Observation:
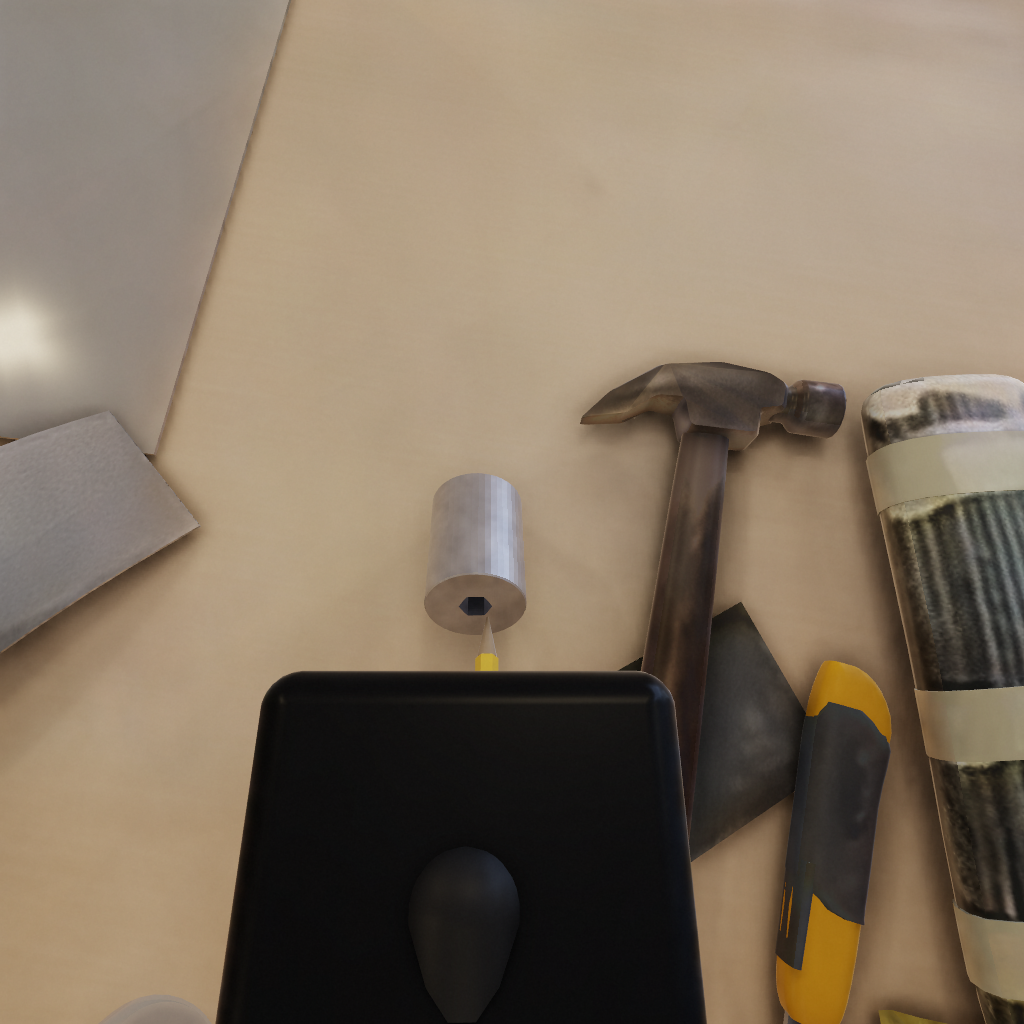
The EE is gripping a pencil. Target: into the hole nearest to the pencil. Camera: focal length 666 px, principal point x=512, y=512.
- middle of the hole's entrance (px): x=475, y=606
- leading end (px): x=487, y=617
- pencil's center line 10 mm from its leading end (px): x=487, y=642
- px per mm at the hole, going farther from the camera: 1.6
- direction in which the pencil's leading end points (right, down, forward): [-0.01, -0.77, 0.64]

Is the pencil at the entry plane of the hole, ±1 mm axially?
no
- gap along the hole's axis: 7.6 mm
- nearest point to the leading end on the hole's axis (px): x=475, y=623
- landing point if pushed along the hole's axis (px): x=487, y=599

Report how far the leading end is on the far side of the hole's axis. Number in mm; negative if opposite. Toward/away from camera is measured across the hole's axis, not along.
-4.0

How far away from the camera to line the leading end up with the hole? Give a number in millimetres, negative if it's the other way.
4.0

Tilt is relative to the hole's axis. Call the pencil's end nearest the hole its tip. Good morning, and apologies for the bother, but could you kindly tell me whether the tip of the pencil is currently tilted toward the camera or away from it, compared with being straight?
Toward

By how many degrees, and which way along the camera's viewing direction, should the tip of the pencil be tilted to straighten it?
5° away from the camera
